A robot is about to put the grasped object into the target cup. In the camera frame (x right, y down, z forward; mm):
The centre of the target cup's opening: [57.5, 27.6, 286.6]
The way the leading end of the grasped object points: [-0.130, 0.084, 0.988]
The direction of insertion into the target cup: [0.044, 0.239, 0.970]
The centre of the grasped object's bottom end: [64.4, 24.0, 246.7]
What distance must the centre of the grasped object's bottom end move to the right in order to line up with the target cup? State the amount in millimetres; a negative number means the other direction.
-8.6

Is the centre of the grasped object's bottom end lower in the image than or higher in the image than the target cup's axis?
lower

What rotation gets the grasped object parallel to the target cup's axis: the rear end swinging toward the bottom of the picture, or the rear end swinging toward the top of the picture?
up

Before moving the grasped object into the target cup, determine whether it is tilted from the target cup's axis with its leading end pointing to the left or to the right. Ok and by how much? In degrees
left, 10 degrees
